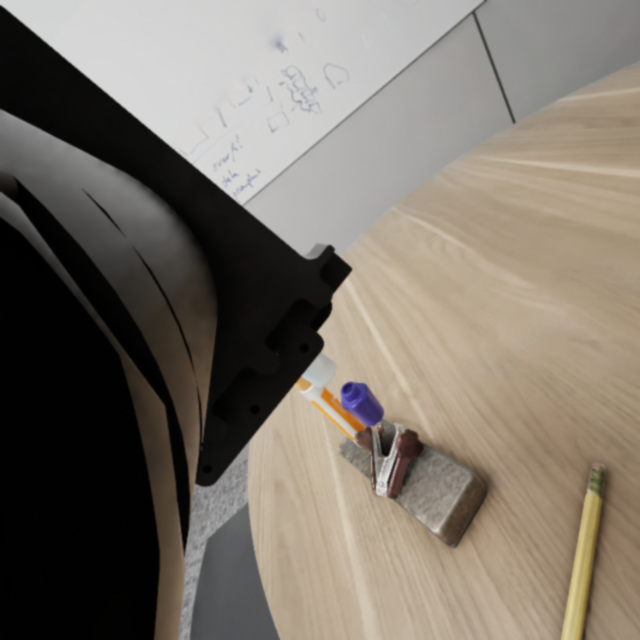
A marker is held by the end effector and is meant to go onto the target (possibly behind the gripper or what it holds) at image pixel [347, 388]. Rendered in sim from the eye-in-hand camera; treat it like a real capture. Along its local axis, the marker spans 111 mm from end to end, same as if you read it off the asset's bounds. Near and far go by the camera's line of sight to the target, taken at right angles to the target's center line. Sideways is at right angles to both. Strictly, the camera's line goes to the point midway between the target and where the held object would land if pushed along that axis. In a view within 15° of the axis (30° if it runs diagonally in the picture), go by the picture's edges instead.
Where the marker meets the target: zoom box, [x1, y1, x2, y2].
[280, 320, 380, 420]
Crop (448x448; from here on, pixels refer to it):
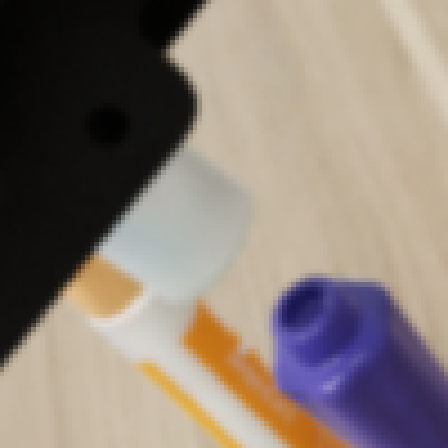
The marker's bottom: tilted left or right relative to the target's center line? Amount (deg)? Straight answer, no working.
right, 10°
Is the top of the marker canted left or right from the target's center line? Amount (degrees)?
left, 10°
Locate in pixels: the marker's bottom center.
(206, 242)
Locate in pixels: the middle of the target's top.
(301, 307)
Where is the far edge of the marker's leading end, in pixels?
(183, 217)
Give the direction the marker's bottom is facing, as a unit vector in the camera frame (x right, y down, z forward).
[0.73, 0.56, 0.40]
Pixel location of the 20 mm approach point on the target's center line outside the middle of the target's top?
(212, 214)
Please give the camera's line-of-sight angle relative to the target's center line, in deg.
52°
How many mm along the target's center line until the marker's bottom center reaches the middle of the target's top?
16.9 mm
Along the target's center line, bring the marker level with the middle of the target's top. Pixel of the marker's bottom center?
(282, 319)
